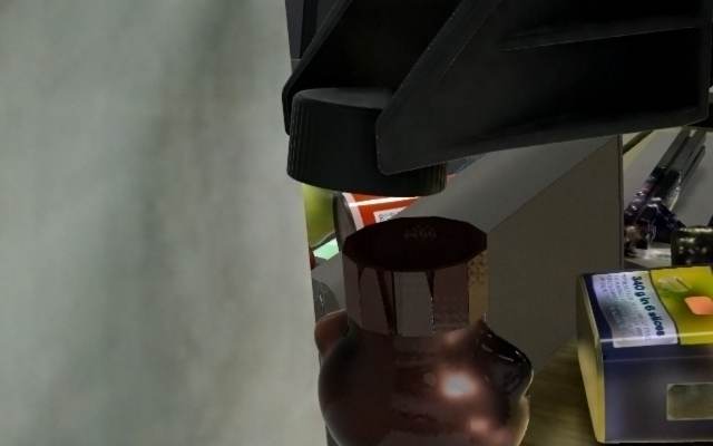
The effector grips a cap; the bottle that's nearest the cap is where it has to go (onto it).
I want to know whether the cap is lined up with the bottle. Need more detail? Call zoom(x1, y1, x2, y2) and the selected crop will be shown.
zoom(160, 0, 590, 430)
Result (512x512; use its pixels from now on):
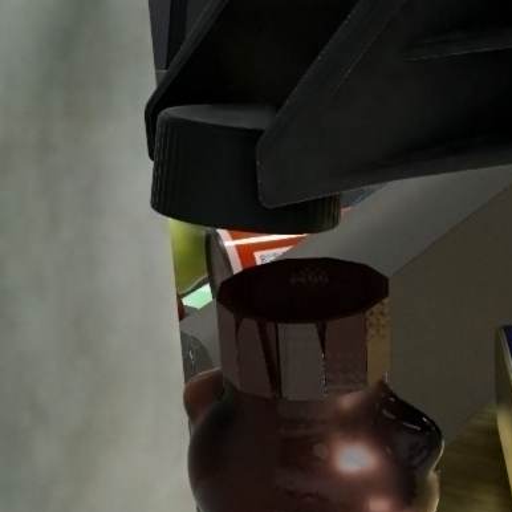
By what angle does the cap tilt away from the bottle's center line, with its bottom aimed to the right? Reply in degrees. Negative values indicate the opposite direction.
-9
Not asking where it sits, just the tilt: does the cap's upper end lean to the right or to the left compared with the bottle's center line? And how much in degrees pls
9 deg right
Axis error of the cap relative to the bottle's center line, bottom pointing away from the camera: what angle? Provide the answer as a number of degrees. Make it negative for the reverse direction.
-6
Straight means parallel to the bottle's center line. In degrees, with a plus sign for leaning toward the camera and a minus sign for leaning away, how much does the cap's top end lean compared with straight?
-6°
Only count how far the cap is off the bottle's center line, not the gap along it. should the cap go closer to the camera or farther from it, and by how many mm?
closer to the camera, 15 mm
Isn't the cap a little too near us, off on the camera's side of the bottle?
No
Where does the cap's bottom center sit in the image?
(243, 215)
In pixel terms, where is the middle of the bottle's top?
(303, 288)
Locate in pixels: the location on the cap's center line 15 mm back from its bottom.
(250, 141)
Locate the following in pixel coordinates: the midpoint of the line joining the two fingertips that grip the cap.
(203, 153)
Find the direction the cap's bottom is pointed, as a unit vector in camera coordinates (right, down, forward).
[-0.09, 0.96, 0.26]
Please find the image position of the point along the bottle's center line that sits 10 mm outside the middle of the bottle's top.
(300, 240)
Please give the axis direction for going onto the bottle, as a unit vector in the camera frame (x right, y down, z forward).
[0.07, 0.93, 0.36]
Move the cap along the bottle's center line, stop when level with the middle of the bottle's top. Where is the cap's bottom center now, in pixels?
(247, 264)
